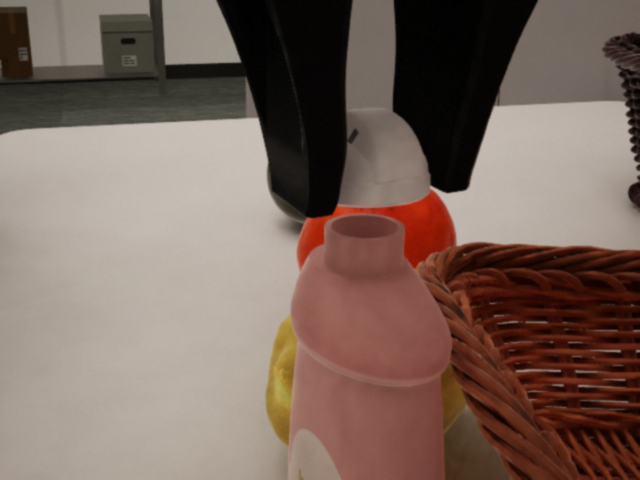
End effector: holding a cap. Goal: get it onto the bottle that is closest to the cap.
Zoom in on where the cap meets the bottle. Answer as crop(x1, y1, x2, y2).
crop(250, 60, 500, 310)
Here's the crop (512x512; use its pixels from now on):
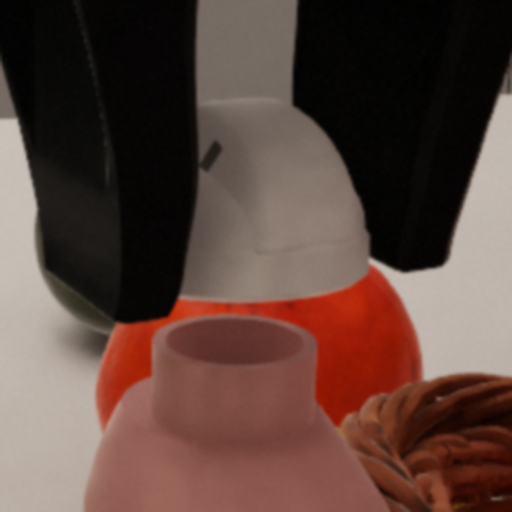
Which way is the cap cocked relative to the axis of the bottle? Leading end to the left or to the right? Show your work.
Leading end at (241, 275)
10 mm back along its center line: (241, 186)
If it were straight, that would be at (244, 188)
The difference has a component of 3.0 px to the left
At about 9.11 px/mm, that's 3.0 / 9.11 = 0.3 mm
Its top leans asin(0.3 / 10) = 2° that way, so its leading end points to the right
=> right
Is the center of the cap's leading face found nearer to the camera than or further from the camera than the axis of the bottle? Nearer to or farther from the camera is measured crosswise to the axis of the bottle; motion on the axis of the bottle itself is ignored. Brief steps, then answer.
Leading end at (241, 275), bottle at (234, 340)
Gap along the axis ≈ 9.0 mm
Pushed straight on, it lands at (239, 351)
Its miss has a component of 10.8 px nearer to the camera
Scale that way ≈ 2.97 px/mm
Offset = 10.8 / 2.97 = 3.6 mm
=> nearer
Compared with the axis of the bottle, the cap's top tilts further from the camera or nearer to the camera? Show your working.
If it were straight, the cap would be seen about 72° from end-on
It's seen about 78° from end-on
Its top leans 78 - 72 = 6° further from the camera, so its leading end points nearer to the camera
=> further
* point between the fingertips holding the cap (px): (241, 261)
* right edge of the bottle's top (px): (317, 343)
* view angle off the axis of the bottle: 70°
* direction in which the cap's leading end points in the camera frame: [0.02, 0.96, 0.26]
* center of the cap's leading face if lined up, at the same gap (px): (236, 265)
